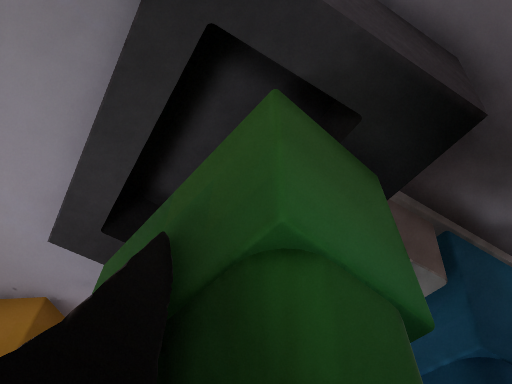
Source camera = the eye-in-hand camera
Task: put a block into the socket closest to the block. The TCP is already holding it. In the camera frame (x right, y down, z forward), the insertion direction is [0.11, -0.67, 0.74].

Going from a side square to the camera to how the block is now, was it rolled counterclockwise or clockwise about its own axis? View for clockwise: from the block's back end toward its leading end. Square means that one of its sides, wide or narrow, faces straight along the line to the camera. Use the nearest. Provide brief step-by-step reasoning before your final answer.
Across its leading end, its midline runs from [175, 189] to [277, 257]
Square to the camera, that would run from [163, 219] to [294, 231]
So it's rolled about 35° clockwise
=> Clockwise

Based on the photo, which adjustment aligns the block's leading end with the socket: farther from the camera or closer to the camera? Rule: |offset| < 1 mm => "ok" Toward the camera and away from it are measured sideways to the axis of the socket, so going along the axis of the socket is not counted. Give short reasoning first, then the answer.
Leading end at [229, 225], socket at [210, 183]
Gap along the axis ≈ 6.3 mm
Pushed straight in, it lands at [233, 206]
Its miss has a component of 16.3 px farther from the camera
Scale that way ≈ 3.12 px/mm
Offset = 16.3 / 3.12 = 5.2 mm
=> Closer

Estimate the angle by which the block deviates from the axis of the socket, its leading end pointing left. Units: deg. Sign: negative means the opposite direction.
4

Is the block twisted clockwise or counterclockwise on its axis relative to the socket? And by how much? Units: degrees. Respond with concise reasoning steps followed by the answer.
Across its leading end, its midline runs from [175, 189] to [277, 257]
Matched to the socket, that would run from [169, 197] to [284, 250]
So it's rolled about 11° clockwise
=> 11 degrees clockwise

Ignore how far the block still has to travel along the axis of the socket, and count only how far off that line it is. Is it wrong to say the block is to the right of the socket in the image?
No

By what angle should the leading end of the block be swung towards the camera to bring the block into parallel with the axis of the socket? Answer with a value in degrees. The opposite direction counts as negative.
8
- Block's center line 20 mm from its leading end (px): [222, 294]
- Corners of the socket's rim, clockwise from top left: [209, 20], [364, 117], [211, 280], [99, 231]
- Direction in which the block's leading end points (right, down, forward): [0.01, -0.58, 0.81]
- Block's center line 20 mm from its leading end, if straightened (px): [213, 301]
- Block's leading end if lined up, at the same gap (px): [205, 202]
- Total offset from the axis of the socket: 8.2 mm
